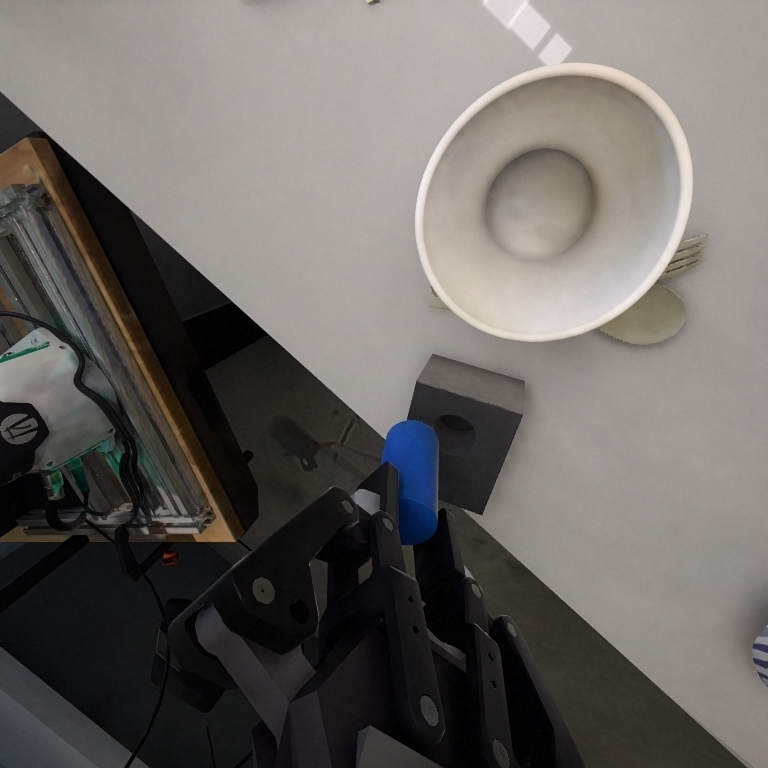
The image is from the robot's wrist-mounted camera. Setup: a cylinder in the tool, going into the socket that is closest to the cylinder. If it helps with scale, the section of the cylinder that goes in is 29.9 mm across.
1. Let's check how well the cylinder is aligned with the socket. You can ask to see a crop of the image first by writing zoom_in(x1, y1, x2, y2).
zoom_in(290, 310, 540, 560)
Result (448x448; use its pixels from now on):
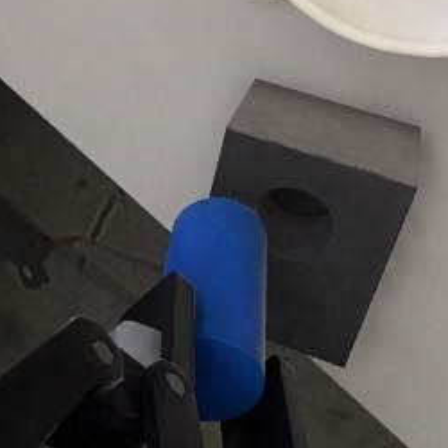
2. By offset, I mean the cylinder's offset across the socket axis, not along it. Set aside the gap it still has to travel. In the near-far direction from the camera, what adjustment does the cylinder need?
Move it farther from the camera.
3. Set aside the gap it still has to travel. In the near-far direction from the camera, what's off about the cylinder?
It's too near the camera.
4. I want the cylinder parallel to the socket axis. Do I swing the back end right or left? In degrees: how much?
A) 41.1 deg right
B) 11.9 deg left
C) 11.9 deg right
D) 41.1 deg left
B
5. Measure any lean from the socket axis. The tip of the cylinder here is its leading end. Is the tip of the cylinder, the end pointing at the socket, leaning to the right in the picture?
No
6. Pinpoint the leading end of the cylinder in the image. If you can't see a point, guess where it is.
[218, 235]
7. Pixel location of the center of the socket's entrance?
[290, 224]
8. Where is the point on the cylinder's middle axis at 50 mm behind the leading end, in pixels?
[207, 353]
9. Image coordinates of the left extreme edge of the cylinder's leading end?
[173, 223]
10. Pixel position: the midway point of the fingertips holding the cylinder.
[206, 339]
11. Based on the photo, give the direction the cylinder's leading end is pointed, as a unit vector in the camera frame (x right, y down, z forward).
[0.12, -0.49, 0.87]
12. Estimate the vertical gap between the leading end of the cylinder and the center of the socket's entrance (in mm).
35 mm
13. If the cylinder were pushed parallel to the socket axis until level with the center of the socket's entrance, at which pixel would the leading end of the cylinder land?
[243, 183]
